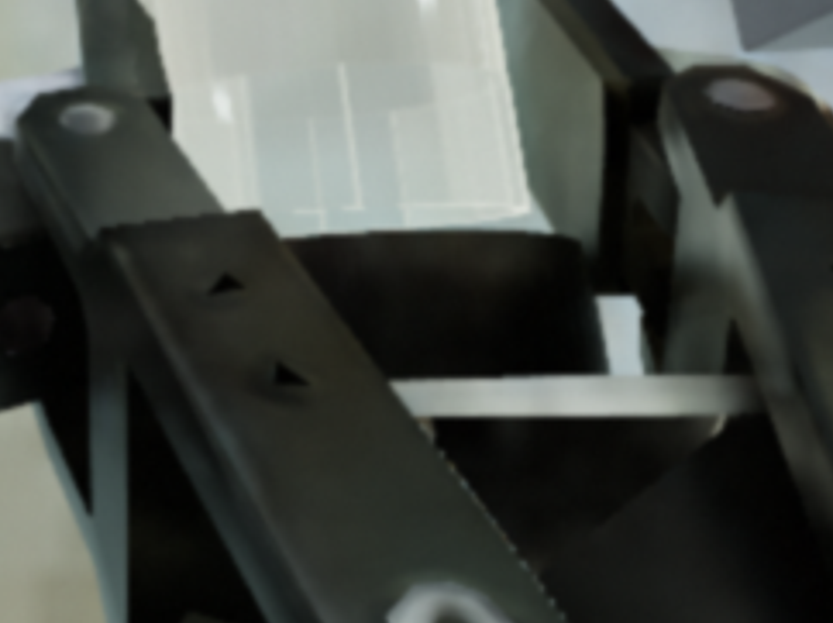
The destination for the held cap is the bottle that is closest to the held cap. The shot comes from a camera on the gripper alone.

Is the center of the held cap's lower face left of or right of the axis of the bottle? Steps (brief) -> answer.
Leading end at (361, 259), bottle at (339, 222)
Gap along the axis ≈ 3.3 mm
Pushed straight on, it lands at (356, 223)
Its miss has a component of 17.7 px right
Scale that way ≈ 10.61 px/mm
Offset = 17.7 / 10.61 = 1.7 mm
Answer: Right
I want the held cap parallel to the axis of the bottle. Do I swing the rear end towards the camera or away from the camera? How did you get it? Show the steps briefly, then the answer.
If it were straight, the held cap would be seen about 88° from end-on
It's seen about 84° from end-on
Its rear end leans 88 - 84 = 4° towards the camera, so its leading end points away from the camera
Answer: Away
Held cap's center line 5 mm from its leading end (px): (368, 314)
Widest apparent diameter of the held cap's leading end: 433 px
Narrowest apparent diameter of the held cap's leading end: 50 px
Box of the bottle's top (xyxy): [154, 206, 531, 236]
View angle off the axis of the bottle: 87 degrees
